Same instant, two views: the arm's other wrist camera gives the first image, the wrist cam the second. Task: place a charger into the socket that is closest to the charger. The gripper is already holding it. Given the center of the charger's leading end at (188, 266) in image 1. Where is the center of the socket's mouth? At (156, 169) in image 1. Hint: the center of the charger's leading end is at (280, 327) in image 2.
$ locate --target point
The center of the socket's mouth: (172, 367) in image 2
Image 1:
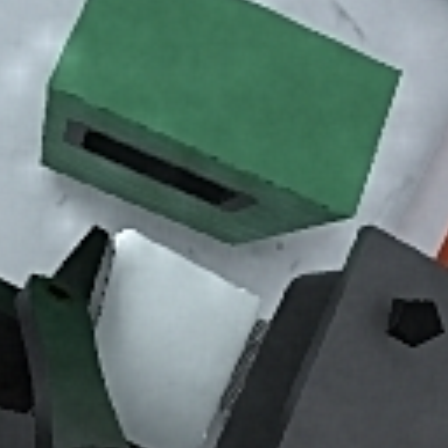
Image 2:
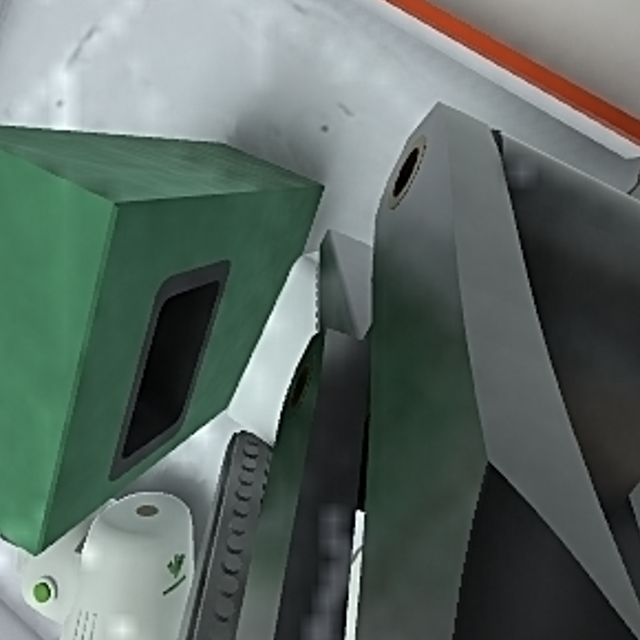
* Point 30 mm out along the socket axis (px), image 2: (283, 427)
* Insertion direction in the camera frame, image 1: [0.36, -0.90, 0.25]
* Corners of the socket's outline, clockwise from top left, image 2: (162, 299), (222, 278), (179, 420), (119, 463)

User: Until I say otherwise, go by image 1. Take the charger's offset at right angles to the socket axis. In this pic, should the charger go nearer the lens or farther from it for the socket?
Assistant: Nearer

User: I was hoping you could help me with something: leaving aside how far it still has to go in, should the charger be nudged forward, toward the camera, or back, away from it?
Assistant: forward
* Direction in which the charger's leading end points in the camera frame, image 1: [0.44, -0.85, 0.29]
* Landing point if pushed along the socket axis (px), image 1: (213, 199)

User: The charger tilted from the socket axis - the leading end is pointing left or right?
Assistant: Right
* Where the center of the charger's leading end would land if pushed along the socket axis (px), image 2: (207, 292)
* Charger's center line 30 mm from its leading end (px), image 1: (137, 370)
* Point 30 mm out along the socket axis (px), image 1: (113, 275)

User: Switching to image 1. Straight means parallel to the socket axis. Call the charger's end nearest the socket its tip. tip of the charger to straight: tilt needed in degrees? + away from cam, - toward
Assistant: -2°

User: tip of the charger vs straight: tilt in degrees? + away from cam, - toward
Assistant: +2°
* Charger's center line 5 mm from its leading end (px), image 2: (298, 339)

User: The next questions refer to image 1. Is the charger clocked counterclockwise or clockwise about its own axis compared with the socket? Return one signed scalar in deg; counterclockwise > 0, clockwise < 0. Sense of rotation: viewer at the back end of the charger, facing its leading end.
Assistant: -1
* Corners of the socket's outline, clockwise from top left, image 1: (86, 127), (241, 194), (217, 205), (79, 147)
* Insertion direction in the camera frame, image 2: [-0.89, -0.40, 0.23]
